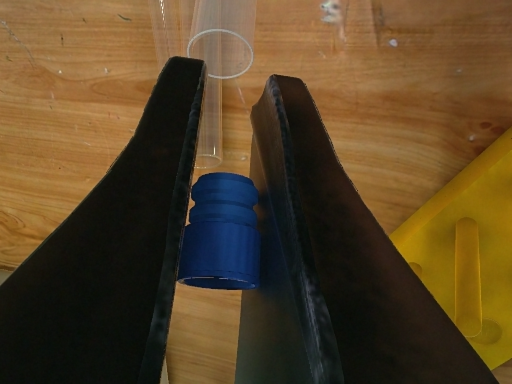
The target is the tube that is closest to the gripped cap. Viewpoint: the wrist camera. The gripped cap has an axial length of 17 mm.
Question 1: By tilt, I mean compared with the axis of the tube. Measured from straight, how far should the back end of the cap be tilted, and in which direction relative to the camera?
12°, toward the camera

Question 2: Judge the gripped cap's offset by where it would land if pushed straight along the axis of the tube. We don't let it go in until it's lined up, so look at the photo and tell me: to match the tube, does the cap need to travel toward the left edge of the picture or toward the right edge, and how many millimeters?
Toward the left edge, 3.1 mm

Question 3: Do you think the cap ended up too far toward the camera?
No

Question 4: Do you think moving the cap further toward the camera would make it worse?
No
